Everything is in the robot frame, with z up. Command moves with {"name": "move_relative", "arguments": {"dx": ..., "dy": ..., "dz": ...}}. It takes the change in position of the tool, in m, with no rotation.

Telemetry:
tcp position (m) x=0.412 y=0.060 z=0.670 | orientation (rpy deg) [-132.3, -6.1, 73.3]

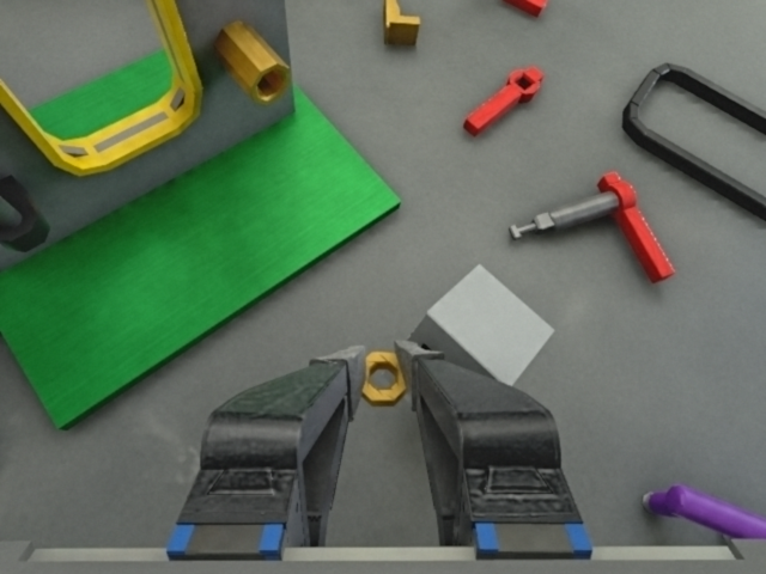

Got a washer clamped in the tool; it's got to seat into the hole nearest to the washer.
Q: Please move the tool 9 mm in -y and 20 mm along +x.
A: {"name": "move_relative", "arguments": {"dx": 0.020, "dy": -0.009, "dz": 0.000}}
